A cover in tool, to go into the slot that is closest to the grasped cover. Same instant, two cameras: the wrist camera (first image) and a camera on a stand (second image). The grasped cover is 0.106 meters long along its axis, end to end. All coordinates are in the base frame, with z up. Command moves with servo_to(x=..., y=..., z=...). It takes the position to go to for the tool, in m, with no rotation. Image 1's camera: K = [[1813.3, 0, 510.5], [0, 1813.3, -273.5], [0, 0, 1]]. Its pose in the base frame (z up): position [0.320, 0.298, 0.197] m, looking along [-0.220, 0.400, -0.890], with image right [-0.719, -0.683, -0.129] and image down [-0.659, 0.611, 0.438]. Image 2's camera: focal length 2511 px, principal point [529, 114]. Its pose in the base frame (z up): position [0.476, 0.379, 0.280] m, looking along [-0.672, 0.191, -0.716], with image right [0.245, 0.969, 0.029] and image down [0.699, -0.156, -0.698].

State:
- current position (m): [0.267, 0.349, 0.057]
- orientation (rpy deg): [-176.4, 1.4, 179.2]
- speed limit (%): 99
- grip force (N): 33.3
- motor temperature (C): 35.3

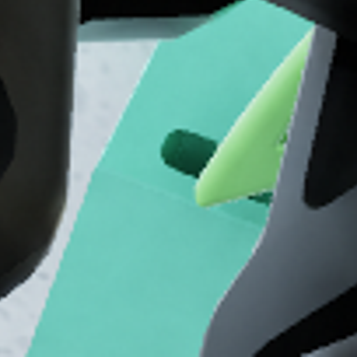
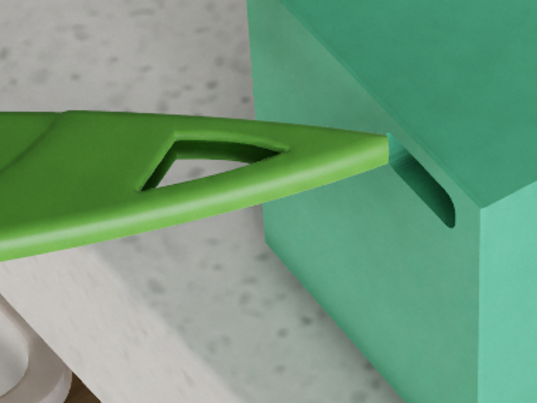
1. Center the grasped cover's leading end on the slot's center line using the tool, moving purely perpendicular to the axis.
servo_to(x=0.265, y=0.348, z=0.047)
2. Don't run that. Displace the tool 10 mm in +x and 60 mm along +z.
servo_to(x=0.277, y=0.349, z=0.117)
